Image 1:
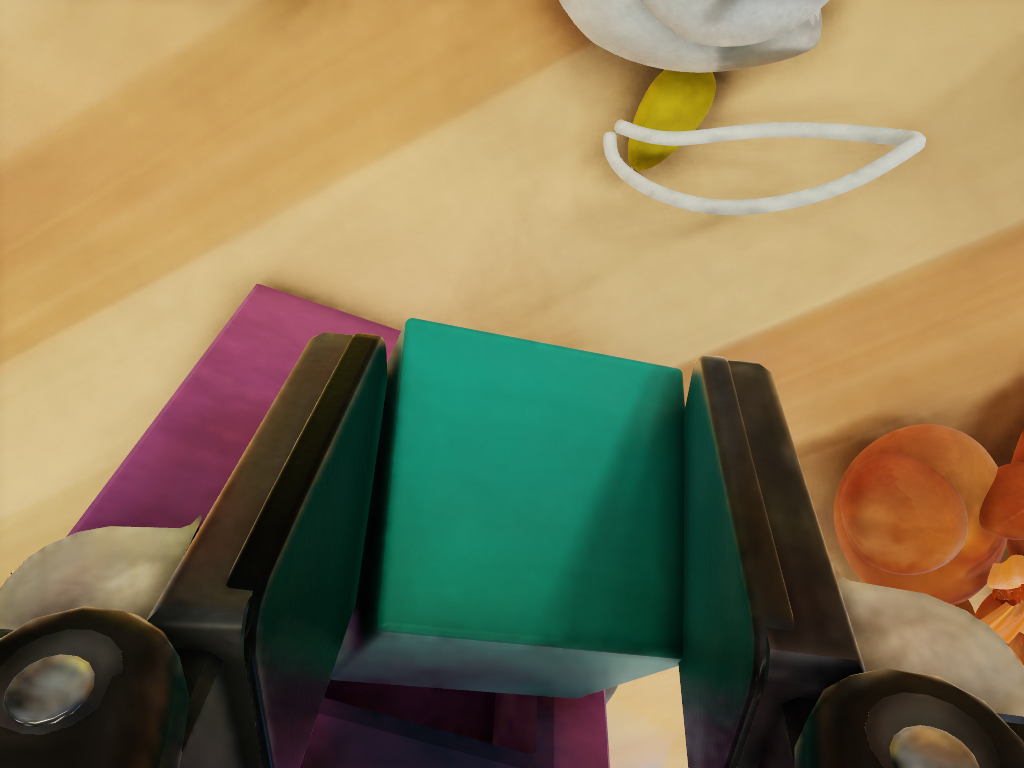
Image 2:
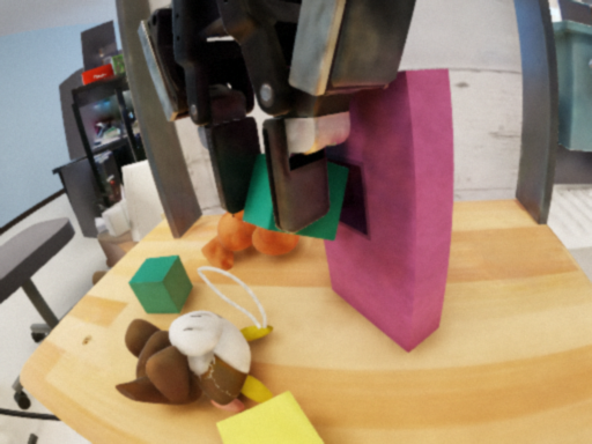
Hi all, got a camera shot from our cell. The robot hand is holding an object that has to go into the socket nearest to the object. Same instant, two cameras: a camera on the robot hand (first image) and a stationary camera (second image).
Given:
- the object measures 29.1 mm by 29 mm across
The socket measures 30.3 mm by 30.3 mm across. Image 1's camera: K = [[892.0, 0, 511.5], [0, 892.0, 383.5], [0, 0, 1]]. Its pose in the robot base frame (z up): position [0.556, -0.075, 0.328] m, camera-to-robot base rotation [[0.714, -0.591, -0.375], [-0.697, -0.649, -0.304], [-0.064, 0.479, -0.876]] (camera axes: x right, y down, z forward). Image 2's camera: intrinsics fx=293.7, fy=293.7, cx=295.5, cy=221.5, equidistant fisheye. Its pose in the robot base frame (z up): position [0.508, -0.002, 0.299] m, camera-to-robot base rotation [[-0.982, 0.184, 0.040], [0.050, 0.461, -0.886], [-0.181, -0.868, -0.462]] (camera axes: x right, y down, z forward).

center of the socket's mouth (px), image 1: (421, 617)
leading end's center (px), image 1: (464, 561)
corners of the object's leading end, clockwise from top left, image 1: (355, 430), (577, 464), (578, 699), (325, 680)
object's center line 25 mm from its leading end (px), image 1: (535, 495)
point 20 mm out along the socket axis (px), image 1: (473, 492)
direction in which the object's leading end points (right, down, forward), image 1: [-0.32, 0.42, 0.85]
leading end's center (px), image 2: (322, 202)
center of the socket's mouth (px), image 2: (341, 193)
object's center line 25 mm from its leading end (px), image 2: (270, 189)
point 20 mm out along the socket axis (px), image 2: (302, 210)
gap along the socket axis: 8.9 mm
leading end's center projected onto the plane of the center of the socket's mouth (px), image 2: (338, 195)
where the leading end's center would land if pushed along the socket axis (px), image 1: (441, 614)

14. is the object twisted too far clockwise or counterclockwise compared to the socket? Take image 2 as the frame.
counterclockwise

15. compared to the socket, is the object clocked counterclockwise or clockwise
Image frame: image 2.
counterclockwise

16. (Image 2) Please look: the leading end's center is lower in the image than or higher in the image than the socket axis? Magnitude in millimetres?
lower, 0.3 mm

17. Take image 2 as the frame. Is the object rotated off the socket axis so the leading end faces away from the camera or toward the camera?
away

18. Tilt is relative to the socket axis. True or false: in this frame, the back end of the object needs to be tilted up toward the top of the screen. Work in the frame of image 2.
False

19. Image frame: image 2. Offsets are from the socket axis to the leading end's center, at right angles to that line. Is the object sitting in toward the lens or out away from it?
out

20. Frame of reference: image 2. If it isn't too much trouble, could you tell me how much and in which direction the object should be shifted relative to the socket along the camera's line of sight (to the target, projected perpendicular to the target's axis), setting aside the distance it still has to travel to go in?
2.9 mm toward the camera
